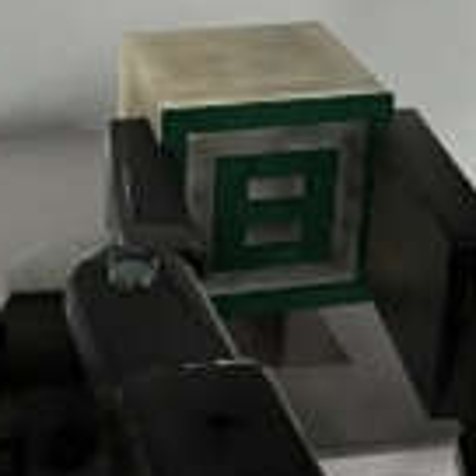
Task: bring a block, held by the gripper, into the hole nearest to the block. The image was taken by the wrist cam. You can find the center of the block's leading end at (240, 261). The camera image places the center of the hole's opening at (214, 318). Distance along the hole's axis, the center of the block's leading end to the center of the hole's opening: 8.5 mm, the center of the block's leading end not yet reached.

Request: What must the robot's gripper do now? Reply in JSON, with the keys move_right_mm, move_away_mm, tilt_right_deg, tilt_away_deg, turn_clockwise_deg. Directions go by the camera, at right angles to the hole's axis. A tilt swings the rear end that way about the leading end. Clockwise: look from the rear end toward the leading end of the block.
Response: {"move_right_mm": -2.9, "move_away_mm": -0.4, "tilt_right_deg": 1, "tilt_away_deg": 4, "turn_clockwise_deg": 1}
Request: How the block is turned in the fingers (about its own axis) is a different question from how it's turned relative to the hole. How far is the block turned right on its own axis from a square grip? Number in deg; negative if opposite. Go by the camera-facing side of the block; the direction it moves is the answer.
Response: 6
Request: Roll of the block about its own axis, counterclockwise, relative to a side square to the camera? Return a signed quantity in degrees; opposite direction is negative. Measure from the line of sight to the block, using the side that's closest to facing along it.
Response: 16
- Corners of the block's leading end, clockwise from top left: (116, 222), (309, 205), (376, 302), (158, 325)
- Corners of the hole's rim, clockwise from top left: (89, 276), (290, 265), (352, 363), (123, 379)
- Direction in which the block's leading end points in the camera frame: [0.02, 0.95, 0.30]
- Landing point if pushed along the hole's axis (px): (236, 318)
